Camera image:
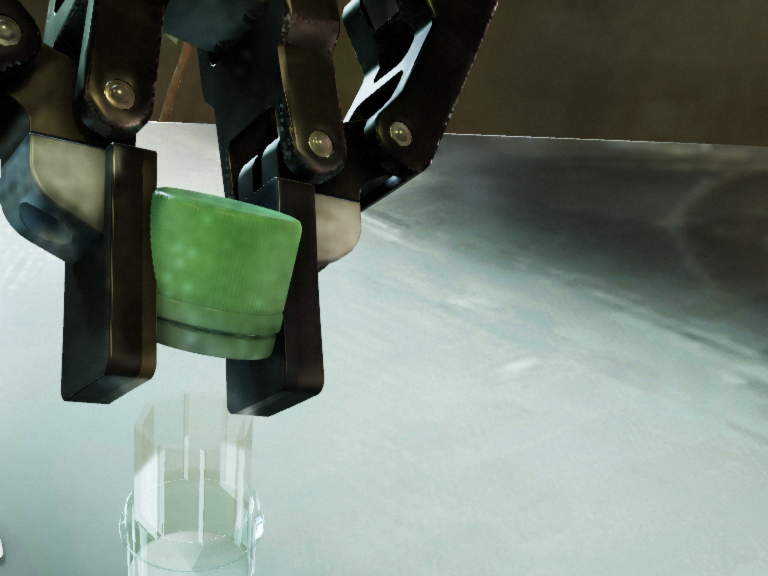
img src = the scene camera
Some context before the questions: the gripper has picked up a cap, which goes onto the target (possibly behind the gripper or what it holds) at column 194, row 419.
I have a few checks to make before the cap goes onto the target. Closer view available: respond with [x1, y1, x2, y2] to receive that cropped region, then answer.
[50, 170, 430, 550]
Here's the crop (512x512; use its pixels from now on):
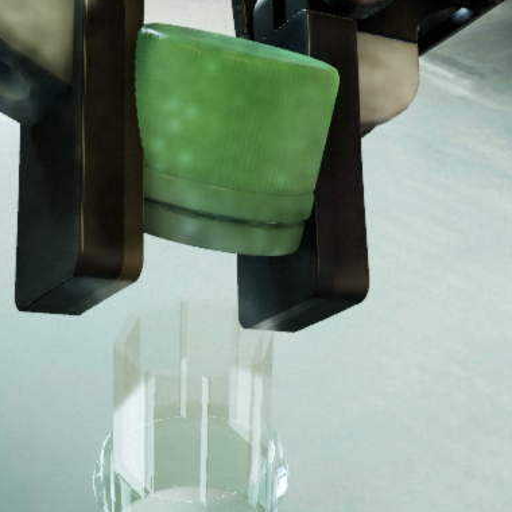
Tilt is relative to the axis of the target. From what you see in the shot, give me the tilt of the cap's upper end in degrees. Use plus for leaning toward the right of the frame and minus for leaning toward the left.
11.8°
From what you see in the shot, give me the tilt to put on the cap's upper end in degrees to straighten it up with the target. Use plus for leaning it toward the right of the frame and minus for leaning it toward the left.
-11.8°
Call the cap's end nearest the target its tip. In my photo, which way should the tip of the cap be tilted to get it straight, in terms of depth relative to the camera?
Away from the camera
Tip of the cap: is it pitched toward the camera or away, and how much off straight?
Toward, 16.2°
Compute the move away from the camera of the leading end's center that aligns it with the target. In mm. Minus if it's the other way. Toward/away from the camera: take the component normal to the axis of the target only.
3.1
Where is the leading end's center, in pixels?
(198, 226)
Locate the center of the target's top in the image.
(195, 336)
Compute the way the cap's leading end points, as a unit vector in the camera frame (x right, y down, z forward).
[-0.24, 0.96, 0.11]
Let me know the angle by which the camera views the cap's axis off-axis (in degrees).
78.8 degrees
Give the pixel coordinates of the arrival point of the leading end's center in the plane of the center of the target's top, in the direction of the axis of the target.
(196, 349)
